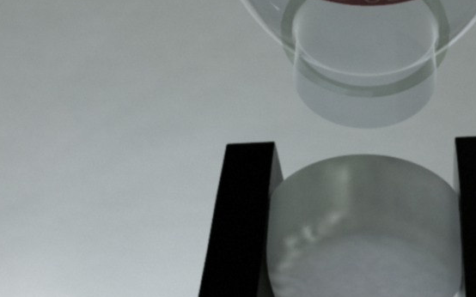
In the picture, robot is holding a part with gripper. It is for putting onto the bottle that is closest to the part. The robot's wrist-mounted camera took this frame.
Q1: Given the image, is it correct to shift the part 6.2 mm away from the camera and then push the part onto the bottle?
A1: No. That move goes the wrong way. Move the part 6.2 mm towards the camera. Then push it straight on.
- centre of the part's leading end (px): (365, 217)
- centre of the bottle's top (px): (365, 79)
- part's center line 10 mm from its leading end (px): (364, 274)
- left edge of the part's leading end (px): (266, 216)
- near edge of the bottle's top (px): (365, 23)
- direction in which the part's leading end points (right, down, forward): [-0.04, -0.76, 0.65]
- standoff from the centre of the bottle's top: 22.5 mm
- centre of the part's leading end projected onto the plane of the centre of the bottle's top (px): (366, 107)
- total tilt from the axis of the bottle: 1 degree
